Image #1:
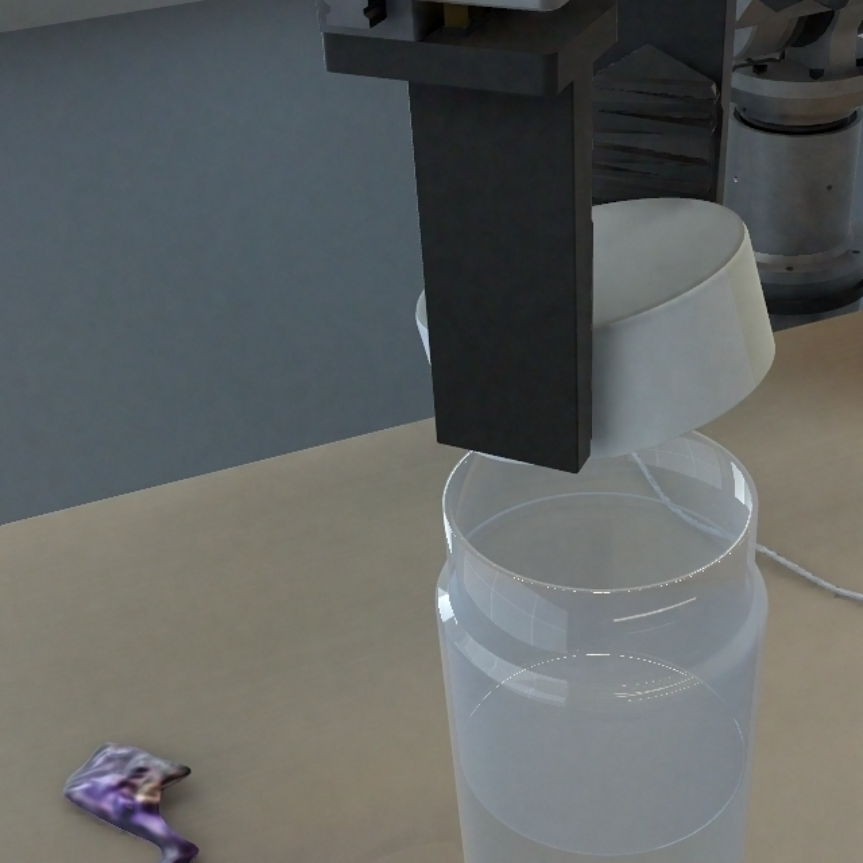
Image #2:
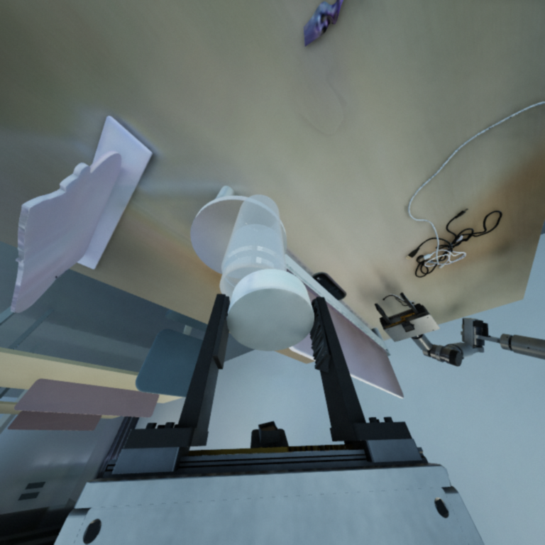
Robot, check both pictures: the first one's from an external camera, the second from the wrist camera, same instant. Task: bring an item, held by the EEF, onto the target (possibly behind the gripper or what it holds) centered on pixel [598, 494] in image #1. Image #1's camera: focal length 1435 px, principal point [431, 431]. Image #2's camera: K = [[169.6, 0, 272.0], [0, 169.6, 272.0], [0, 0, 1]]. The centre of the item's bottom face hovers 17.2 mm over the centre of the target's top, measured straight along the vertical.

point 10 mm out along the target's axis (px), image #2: [252, 297]
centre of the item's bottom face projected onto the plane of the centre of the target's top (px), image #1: [607, 447]

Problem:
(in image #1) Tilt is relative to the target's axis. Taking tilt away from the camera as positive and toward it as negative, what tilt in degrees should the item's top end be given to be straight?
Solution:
-5.2°

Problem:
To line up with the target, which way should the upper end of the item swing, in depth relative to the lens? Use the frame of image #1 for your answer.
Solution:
Toward the lens
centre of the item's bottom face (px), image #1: [608, 379]
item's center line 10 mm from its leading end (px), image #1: [597, 336]

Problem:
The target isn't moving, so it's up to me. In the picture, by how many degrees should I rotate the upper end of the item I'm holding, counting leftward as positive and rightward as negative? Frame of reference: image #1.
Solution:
-13.8°
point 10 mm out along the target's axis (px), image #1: [598, 454]
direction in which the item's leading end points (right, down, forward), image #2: [-0.04, -0.50, 0.86]
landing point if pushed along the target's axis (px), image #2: [270, 287]
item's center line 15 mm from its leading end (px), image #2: [270, 313]
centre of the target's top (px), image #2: [252, 289]
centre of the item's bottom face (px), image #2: [270, 301]

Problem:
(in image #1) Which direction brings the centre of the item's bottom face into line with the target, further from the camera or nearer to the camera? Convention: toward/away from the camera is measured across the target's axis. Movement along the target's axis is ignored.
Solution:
nearer

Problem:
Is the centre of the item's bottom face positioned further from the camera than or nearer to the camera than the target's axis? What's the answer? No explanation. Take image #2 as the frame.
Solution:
nearer

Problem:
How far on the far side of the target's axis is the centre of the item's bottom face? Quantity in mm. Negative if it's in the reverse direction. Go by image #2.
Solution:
-4.1
